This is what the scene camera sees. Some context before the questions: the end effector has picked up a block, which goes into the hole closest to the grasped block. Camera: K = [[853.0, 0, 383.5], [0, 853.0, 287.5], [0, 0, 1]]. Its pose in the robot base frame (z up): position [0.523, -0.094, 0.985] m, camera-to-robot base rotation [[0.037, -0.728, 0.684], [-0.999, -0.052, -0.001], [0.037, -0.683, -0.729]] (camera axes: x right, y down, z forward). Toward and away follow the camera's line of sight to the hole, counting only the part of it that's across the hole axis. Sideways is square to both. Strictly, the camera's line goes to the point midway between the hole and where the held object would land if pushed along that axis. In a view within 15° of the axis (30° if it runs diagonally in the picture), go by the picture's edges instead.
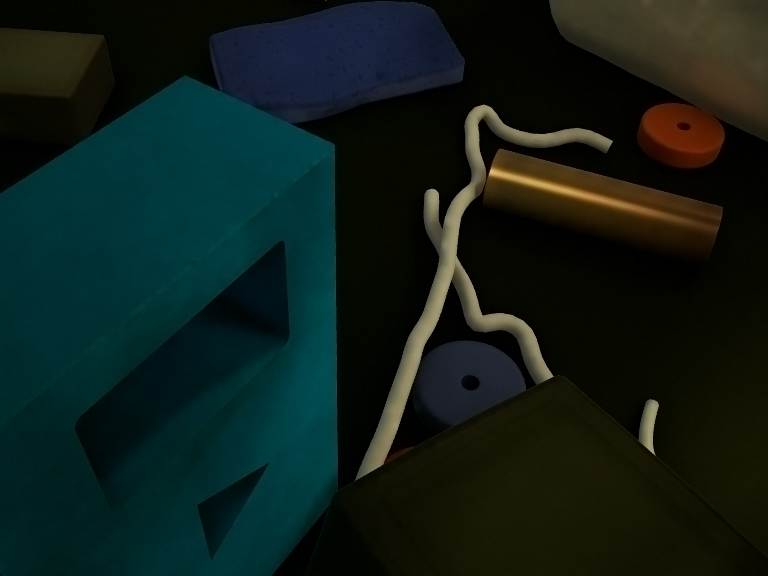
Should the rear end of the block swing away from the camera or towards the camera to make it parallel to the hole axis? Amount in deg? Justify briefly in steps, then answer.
If it were straight, the block would be seen about 77° from end-on
It's seen about 70° from end-on
Its rear end leans 77 - 70 = 7° towards the camera, so its leading end points away from the camera
Final answer: Away, 7°
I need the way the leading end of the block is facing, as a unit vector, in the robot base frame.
[0.77, 0.64, 0.02]
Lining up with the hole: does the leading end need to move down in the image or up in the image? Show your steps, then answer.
Leading end at (430, 478), hole at (199, 374)
Gap along the axis ≈ 48.7 mm
Pushed straight in, it lands at (206, 341)
Its miss has a component of 31.2 px up in the image
Scale that way ≈ 5.49 px/mm
Offset = 31.2 / 5.49 = 5.7 mm
Final answer: Down
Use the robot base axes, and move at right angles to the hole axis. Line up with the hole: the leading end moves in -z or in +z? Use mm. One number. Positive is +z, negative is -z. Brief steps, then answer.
Move down in the image ≈ 5.7 mm, along [-0.75, 0.47, -0.46]
Move away from the camera ≈ 4.6 mm, along [0.39, -0.25, -0.89]
z: 5.7 × -0.46 + 4.6 × -0.89 = -6.7 mm
Final answer: -6.7
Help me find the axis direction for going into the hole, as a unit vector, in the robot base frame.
[0.53, 0.85, 0.00]
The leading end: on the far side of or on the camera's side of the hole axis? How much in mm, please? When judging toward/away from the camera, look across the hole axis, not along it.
Camera's side, 4.6 mm
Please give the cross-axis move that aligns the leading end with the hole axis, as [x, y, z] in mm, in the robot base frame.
[-2.5, 1.6, -6.7]
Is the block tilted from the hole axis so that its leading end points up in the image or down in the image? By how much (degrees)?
Up, 16°
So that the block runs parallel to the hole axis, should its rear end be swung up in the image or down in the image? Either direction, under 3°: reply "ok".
Up
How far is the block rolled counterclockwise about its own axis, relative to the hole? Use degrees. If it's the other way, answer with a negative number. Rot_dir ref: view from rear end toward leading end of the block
-13
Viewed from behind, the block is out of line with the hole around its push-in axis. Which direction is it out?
Clockwise
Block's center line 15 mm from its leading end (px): (493, 548)
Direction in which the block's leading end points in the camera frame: [-0.61, -0.60, 0.51]
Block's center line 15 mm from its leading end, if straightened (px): (512, 527)
